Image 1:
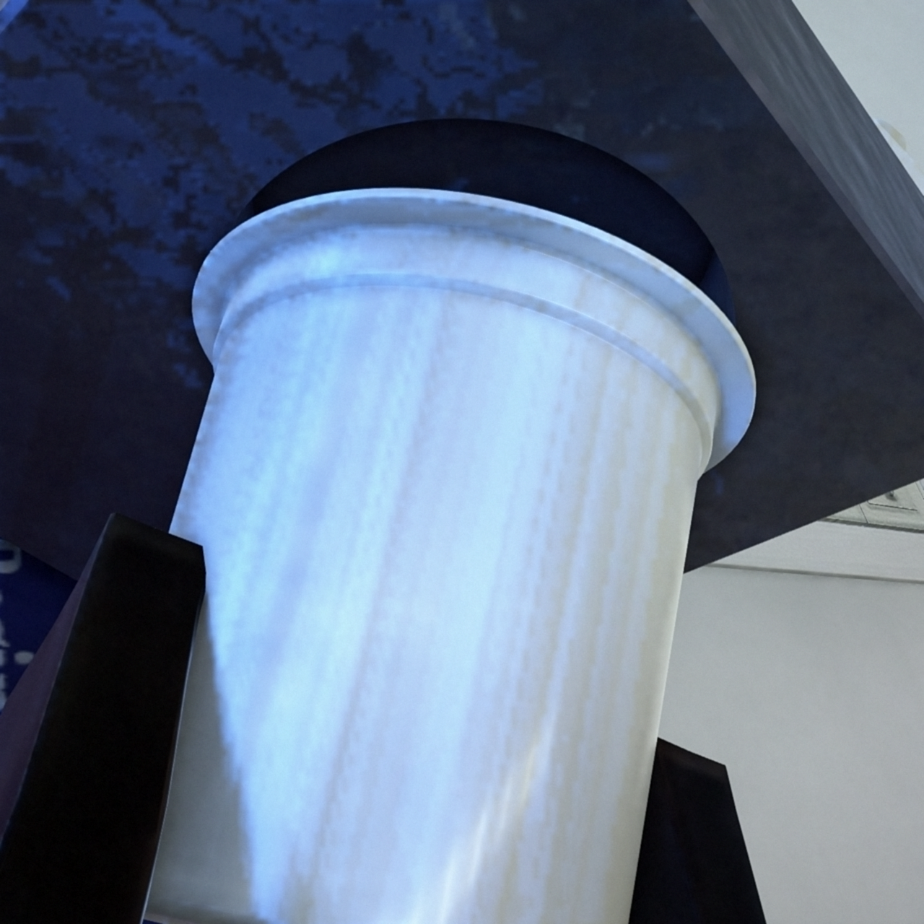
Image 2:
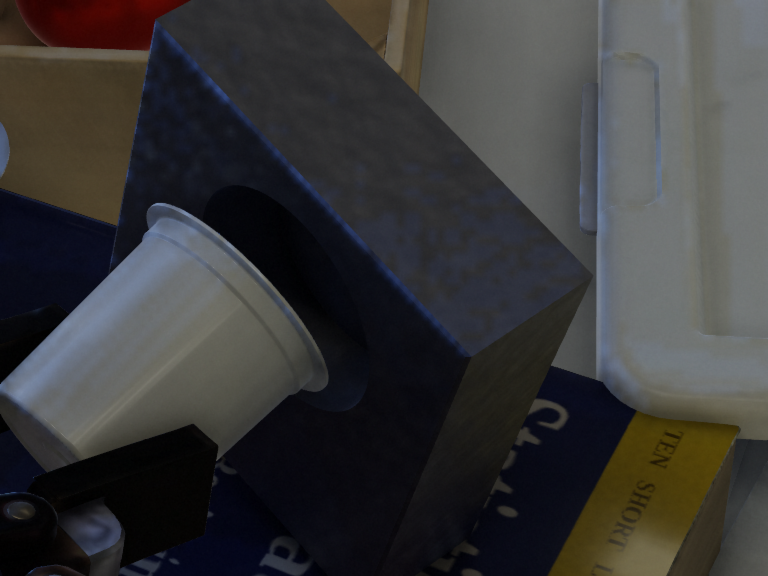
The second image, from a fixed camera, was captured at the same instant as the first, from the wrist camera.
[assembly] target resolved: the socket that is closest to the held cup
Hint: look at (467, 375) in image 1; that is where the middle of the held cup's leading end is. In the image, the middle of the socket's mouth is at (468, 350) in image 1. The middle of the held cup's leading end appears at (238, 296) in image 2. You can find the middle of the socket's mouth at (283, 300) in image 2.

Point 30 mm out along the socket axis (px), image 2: (162, 375)
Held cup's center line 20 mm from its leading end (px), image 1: (418, 591)
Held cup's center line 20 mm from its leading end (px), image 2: (163, 368)

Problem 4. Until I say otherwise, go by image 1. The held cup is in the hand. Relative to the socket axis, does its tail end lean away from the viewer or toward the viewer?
Away
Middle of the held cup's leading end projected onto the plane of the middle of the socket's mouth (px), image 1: (476, 306)
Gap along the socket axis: 9.2 mm
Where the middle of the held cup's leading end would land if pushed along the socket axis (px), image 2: (274, 274)

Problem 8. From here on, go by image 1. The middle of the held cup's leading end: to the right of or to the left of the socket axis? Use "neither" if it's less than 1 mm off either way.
neither

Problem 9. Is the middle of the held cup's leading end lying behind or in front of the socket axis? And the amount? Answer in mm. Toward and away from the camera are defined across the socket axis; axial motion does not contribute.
5.6 mm in front

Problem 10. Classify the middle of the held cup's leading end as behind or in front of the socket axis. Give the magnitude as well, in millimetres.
5.6 mm in front

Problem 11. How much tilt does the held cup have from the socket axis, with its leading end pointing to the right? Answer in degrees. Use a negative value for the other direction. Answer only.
5
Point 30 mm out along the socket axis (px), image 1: (436, 614)

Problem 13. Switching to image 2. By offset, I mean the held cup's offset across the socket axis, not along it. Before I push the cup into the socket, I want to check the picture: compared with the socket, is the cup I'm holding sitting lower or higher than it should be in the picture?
higher

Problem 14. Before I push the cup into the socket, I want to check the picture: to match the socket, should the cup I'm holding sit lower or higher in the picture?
lower
